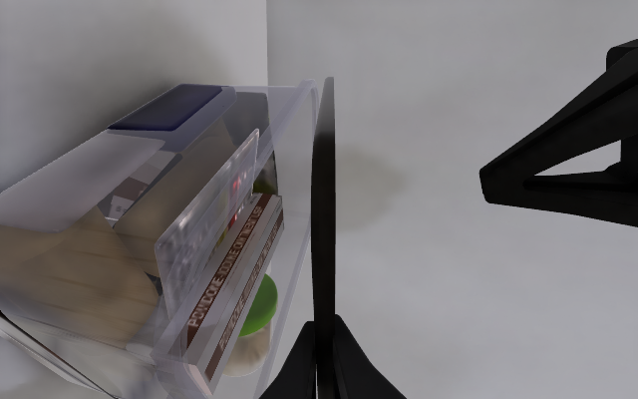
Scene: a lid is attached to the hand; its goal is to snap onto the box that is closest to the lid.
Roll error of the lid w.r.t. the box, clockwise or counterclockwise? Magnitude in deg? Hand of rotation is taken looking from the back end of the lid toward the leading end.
Clockwise, 11°
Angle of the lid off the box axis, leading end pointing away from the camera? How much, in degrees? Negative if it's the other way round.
-5
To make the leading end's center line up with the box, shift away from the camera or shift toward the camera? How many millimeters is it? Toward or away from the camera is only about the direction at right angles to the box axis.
Can't tell exactly from this view: probably between 17.0 mm toward and 6.0 mm toward. A closer look or another angle would help.
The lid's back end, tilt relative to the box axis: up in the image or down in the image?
Up
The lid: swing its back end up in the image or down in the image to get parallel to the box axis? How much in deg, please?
Down, 8°
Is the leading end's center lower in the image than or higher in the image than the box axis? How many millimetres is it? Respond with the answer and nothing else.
Higher, 16.0 mm
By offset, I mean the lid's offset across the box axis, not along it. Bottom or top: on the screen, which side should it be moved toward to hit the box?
bottom
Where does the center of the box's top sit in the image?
[289, 232]
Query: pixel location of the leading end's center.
[323, 209]
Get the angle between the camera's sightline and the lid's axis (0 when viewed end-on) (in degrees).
88°
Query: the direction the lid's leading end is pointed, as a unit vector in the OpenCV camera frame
[-1.00, 0.00, 0.05]
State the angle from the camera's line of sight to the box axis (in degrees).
77°
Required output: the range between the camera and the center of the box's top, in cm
16.7 cm
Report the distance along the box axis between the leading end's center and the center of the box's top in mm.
16.3 mm
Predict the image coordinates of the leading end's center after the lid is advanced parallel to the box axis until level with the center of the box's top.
[296, 205]
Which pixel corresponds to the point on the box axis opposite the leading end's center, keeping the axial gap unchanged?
[317, 236]
